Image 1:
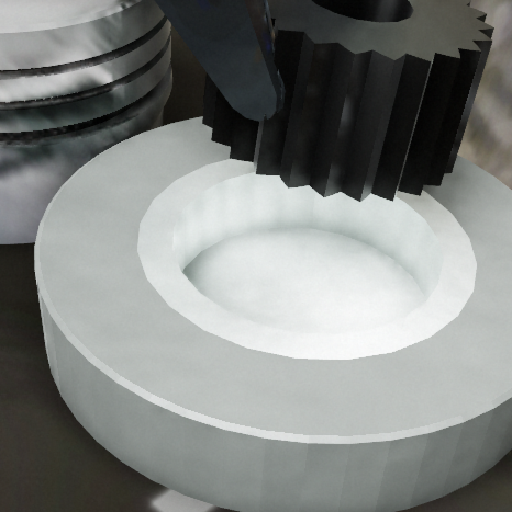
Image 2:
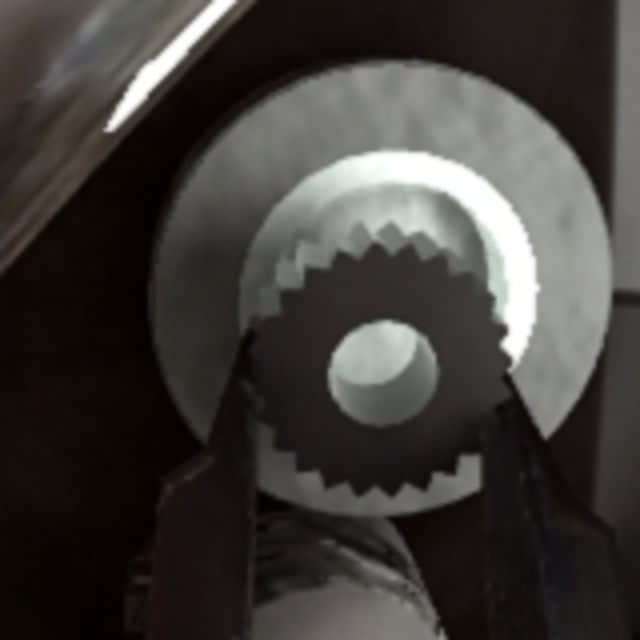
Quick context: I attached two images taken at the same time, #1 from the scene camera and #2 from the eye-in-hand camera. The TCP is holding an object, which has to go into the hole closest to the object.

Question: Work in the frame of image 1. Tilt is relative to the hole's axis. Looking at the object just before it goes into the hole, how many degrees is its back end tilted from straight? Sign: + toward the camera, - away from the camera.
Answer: -3.7°
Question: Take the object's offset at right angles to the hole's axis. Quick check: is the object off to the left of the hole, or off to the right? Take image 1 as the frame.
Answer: It's off to the right.
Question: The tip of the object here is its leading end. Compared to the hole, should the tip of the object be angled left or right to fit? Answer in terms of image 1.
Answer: Right.
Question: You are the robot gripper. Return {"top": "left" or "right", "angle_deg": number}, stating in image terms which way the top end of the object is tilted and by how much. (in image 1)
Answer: {"top": "right", "angle_deg": 4.6}
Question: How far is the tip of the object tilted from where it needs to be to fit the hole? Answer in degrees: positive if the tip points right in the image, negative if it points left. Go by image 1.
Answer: -4.6°
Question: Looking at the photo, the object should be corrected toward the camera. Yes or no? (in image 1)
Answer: Yes
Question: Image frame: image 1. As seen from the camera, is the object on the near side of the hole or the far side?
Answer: far
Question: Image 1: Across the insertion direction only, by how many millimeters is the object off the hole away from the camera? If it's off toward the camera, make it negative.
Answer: +7.2 mm
